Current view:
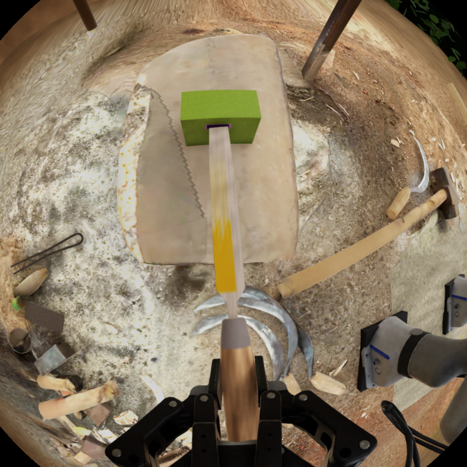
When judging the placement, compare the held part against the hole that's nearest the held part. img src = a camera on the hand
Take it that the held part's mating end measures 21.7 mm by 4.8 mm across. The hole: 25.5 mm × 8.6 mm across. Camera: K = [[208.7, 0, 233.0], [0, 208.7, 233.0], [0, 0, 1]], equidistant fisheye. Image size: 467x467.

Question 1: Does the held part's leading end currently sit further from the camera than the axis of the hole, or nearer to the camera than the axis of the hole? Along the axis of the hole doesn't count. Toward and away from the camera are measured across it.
nearer
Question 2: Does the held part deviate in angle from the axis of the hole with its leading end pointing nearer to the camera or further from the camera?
further
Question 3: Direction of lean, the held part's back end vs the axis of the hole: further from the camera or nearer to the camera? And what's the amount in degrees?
nearer, 14°
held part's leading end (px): (218, 128)
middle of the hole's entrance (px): (218, 126)
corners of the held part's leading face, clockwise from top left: (208, 127), (228, 126), (228, 129), (209, 130)
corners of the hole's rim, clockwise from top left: (206, 125), (229, 124), (229, 128), (206, 129)
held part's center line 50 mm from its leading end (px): (220, 162)
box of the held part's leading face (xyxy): [208, 126, 228, 130]
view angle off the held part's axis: 42°
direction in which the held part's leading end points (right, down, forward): [-0.08, -0.94, 0.33]
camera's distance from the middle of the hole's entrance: 24.7 cm
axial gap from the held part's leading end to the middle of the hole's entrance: 5.5 mm
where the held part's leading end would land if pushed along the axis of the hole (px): (218, 124)
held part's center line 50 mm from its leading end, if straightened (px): (221, 168)
